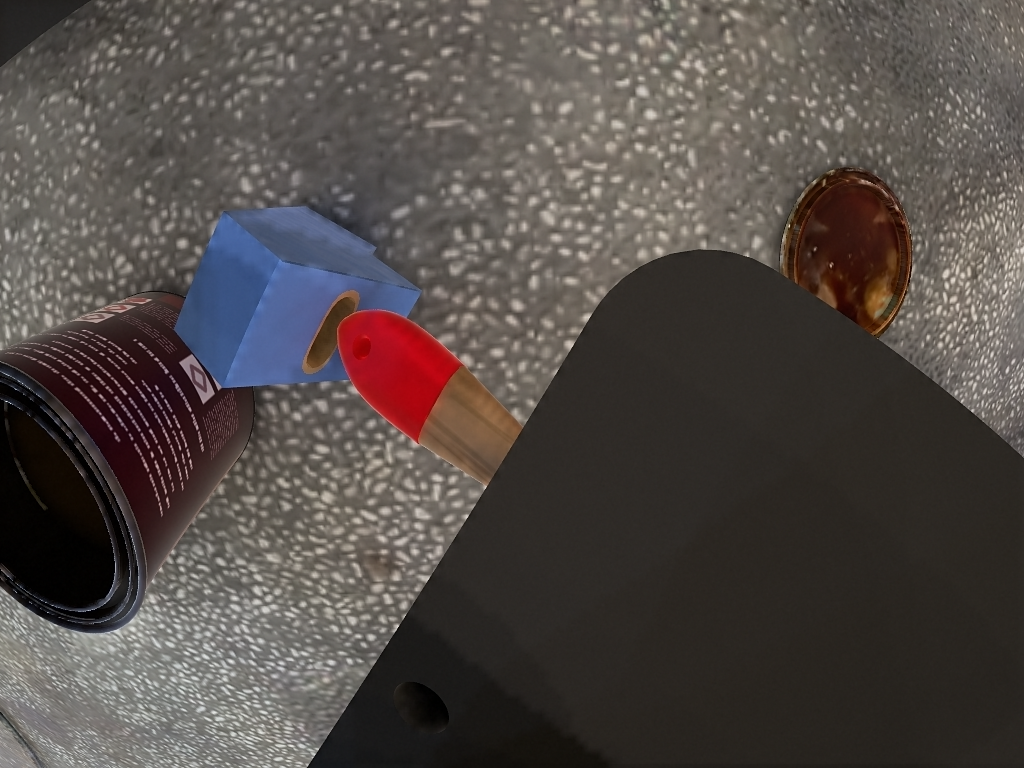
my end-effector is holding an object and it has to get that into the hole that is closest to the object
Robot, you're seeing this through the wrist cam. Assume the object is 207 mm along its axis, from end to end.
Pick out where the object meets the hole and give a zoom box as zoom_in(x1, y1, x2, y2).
zoom_in(260, 200, 590, 530)
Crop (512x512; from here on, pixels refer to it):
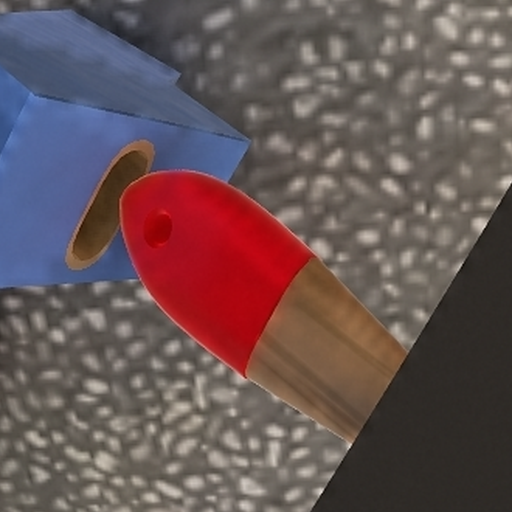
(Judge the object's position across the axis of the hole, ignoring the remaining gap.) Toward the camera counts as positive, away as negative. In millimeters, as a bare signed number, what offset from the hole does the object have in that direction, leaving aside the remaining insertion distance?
-1.8
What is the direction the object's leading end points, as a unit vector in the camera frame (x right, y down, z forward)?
[-0.73, -0.54, 0.42]
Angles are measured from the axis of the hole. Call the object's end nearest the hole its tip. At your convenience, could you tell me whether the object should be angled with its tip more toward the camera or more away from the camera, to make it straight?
Toward
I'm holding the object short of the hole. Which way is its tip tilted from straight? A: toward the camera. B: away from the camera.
B
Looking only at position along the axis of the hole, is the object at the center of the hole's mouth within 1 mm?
Yes
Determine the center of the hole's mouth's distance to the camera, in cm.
17.3 cm
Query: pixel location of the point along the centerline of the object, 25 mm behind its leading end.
(203, 253)
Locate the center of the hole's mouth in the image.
(109, 206)
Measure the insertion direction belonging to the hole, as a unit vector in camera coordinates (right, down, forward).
[-0.78, -0.58, 0.25]
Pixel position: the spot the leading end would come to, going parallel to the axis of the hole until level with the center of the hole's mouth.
(129, 190)
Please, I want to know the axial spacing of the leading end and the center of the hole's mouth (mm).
0.8 mm
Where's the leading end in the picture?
(131, 192)
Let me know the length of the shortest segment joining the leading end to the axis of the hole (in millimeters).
5.5 mm
